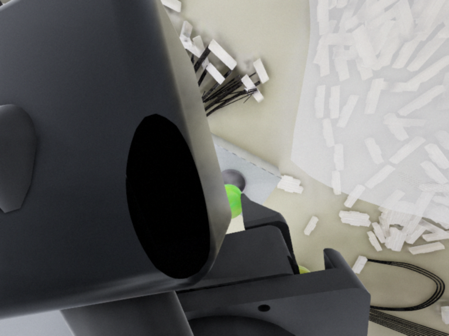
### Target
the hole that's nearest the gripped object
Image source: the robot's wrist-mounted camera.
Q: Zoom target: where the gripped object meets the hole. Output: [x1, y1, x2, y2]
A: [190, 150, 290, 250]
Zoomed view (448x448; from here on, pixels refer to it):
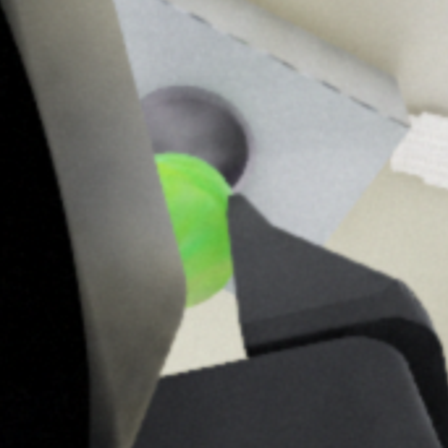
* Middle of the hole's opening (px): [186, 149]
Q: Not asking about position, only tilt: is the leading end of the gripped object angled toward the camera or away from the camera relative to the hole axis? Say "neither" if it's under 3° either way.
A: Away
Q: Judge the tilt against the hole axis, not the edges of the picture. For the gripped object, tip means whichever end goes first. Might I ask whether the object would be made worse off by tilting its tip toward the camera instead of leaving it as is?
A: No
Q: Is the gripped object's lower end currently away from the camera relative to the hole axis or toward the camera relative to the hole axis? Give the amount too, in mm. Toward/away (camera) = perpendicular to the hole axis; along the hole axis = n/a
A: 7.6 mm away
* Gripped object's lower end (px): [172, 211]
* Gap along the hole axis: 17.0 mm
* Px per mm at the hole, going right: 3.9
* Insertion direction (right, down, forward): [0.20, -0.38, 0.90]
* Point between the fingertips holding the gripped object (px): [174, 234]
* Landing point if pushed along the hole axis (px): [184, 175]
